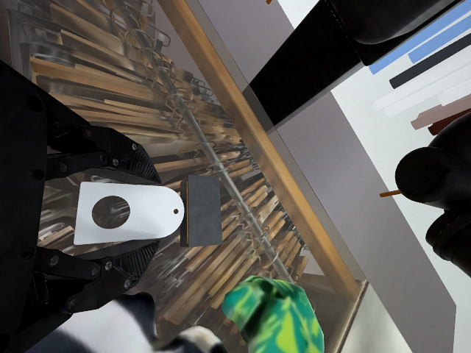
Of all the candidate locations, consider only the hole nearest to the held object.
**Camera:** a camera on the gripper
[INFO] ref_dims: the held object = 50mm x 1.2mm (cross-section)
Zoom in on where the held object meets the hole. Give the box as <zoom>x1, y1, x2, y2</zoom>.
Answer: <zoom>40, 130, 210, 300</zoom>
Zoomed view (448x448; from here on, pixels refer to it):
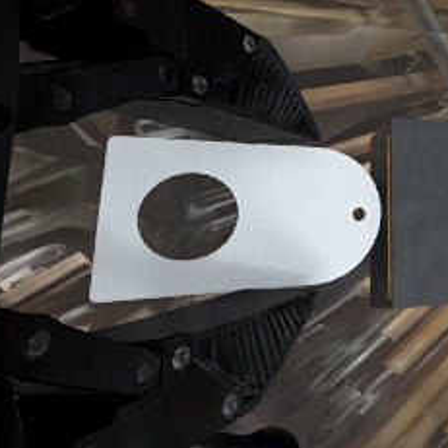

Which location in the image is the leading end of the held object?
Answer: [380, 214]

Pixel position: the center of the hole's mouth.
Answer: [388, 213]

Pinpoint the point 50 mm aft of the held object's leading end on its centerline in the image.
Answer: [240, 215]

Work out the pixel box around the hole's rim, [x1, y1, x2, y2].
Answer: [387, 148, 390, 281]

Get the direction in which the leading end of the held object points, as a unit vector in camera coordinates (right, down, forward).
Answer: [0.82, 0.09, 0.56]

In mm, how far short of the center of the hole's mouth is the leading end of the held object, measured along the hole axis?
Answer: 2.4 mm

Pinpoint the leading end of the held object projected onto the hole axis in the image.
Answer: [382, 213]

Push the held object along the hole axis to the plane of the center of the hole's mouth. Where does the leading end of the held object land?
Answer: [386, 214]

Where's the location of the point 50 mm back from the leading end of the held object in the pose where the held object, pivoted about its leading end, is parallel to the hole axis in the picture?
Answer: [238, 214]

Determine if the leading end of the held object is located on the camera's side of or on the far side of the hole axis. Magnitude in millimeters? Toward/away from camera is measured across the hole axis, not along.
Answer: Unclear from this view: somewhere between 6.0 mm to the camera's side and 5.0 mm to the far side. A closer look or another angle would help.

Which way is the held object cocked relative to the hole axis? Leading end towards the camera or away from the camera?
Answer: Away

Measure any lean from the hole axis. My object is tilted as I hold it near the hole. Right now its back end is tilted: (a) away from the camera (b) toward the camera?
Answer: b

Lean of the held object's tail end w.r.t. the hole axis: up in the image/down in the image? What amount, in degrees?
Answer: 0°

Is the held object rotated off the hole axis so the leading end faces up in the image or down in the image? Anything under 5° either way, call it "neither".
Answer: neither

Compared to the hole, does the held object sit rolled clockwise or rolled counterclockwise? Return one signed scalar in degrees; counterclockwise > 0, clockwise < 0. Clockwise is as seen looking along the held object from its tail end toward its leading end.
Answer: -7

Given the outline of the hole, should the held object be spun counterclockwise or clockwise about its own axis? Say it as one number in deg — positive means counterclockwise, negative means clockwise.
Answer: 7

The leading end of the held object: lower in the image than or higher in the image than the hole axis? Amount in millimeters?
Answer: Lower, 0.3 mm
